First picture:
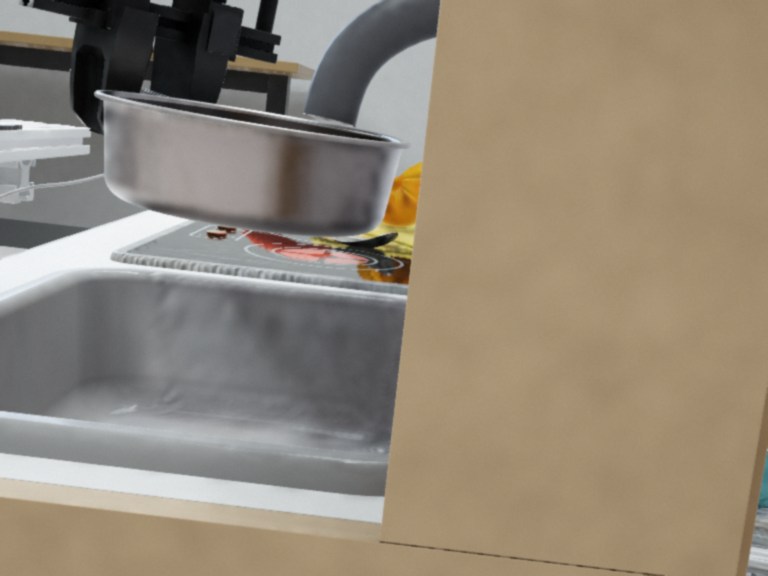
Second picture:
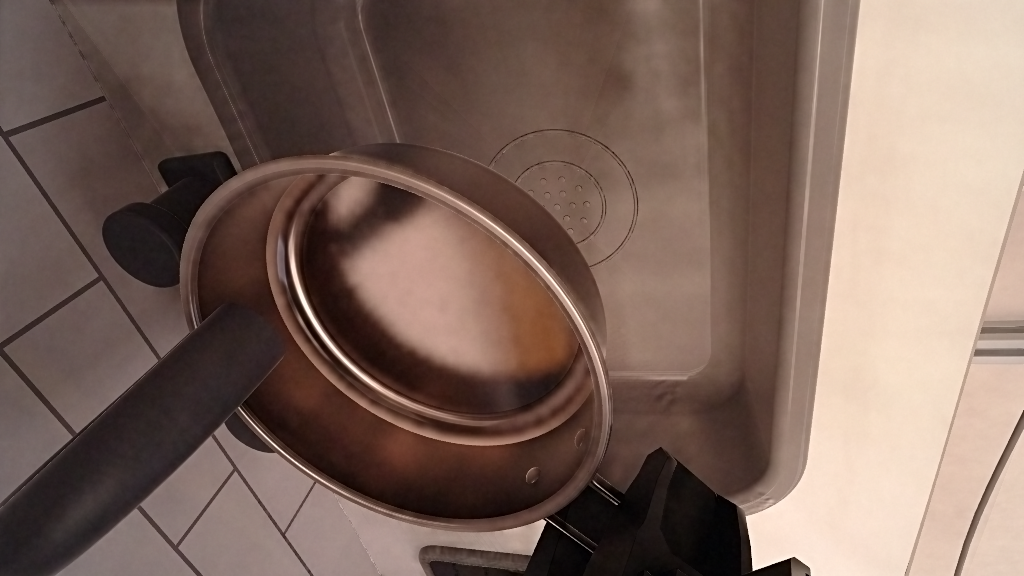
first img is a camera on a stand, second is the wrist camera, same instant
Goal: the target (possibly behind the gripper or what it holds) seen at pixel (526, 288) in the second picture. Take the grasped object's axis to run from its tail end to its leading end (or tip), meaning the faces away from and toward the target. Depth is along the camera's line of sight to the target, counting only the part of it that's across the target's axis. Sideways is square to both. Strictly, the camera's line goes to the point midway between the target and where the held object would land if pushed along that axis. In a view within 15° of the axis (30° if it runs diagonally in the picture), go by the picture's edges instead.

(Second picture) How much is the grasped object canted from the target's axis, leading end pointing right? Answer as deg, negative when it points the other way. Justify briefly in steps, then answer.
Leading end at (436, 304)
30 mm back along its center line: (380, 386)
If it were straight, that would be at (388, 388)
The difference has a component of 8.4 px left
At about 4.83 px/mm, that's 8.4 / 4.83 = 1.7 mm
Its tail end leans asin(1.7 / 30) = 3° that way, so its leading end points right
Answer: 3
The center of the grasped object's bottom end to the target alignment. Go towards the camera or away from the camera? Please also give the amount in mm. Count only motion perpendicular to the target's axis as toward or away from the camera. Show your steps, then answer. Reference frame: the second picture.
The second picture: leading end at (436, 304), target at (526, 288)
The first picture: leading end at (244, 212), target at (221, 334)
Let g be the gap along the axis, d the offset away from the second picture's camera, and s the offset to the right in the second picture
s ≈ -21.7 mm
In the second picture it looks 11.4 mm out along the axis: 0.6 g + 0.8 d + 0.08 s = 11.4
In the first picture it looks 38.6 mm out along the axis: 0.98 g + 0.15 d + 0.14 s = 38.6
Solving: g = 45.2 mm, d = -17.4 mm
Answer: 17.4 mm away
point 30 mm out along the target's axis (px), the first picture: (228, 247)
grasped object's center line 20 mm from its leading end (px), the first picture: (253, 148)
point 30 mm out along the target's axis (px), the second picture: (505, 346)
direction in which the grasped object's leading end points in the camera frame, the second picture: [0.28, -0.55, 0.79]
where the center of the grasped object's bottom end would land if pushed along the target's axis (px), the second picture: (484, 219)
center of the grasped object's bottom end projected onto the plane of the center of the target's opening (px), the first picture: (231, 353)
